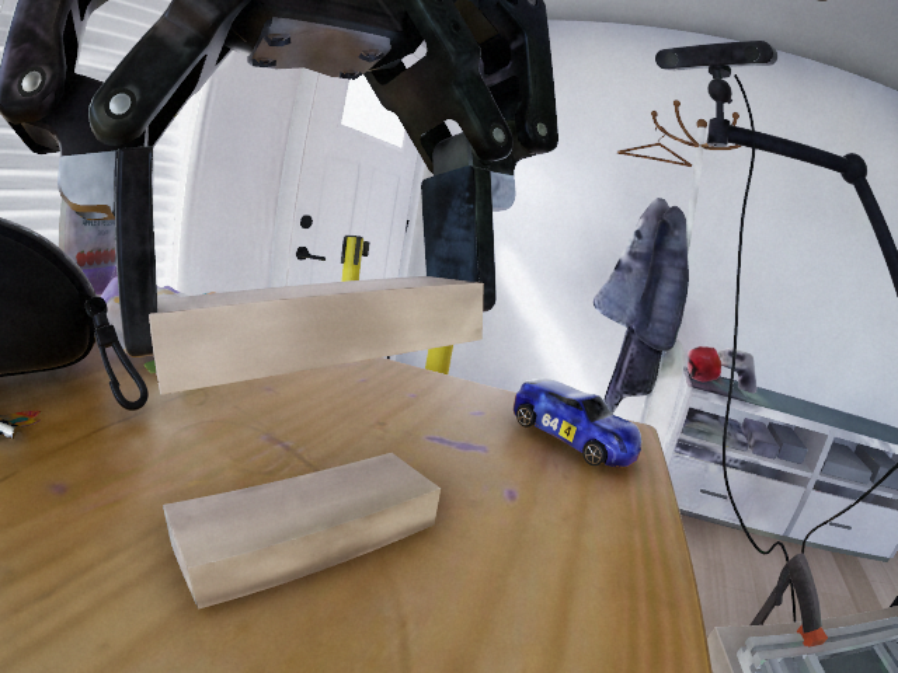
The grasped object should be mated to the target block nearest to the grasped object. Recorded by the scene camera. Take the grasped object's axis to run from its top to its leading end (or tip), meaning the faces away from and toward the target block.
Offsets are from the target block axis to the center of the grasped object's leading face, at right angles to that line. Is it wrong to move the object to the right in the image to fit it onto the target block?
Yes

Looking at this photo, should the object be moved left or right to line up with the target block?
It should be moved left.

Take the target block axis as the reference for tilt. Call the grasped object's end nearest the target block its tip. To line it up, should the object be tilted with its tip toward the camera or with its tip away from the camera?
Tilt it 3.3° with its tip away from the camera.

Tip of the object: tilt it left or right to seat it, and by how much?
Left by 8.1°

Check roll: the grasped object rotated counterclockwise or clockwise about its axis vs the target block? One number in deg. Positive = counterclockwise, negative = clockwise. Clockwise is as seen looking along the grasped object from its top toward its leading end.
-6.7
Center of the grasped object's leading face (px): (323, 351)
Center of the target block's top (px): (308, 500)
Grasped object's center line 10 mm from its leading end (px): (320, 308)
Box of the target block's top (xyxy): [161, 451, 443, 569]
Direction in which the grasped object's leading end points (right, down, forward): [-0.01, 0.98, 0.22]
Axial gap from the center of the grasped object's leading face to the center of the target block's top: 42.3 mm
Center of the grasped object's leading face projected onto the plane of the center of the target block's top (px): (315, 502)
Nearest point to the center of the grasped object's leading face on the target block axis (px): (315, 350)
